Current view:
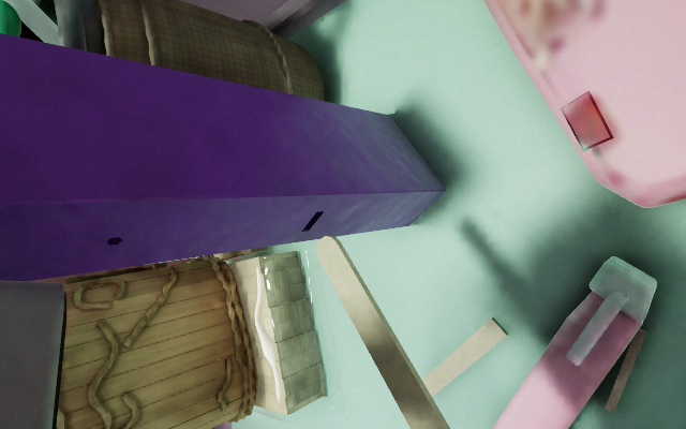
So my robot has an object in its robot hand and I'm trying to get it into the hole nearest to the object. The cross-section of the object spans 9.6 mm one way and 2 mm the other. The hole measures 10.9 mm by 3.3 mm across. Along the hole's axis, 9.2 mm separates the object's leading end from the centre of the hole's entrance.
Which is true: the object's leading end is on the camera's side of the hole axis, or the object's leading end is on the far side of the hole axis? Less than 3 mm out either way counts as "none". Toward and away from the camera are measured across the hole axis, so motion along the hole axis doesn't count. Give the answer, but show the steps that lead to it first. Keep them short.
Leading end at [322, 238], hole at [312, 221]
Gap along the axis ≈ 9.2 mm
Pushed straight in, it lands at [309, 215]
Its miss has a component of 6.5 px towards the camera
Scale that way ≈ 1.3 px/mm
Offset = 6.5 / 1.3 = 5.0 mm
So: Camera's side
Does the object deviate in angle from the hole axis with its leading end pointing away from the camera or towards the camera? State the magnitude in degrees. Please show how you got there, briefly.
If it were straight, the object would be seen about 68° from end-on
It's seen about 68° from end-on
Its back end leans 68 - 68 = 0°
So: 0°
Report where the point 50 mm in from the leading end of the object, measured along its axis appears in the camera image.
[409, 393]
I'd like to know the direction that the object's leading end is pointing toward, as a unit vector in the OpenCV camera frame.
[-0.48, -0.78, 0.40]
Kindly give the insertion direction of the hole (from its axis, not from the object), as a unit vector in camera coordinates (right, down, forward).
[-0.47, -0.79, 0.40]
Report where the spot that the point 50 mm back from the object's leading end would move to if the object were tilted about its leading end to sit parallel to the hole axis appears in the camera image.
[408, 394]
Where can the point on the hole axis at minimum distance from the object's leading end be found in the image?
[324, 243]
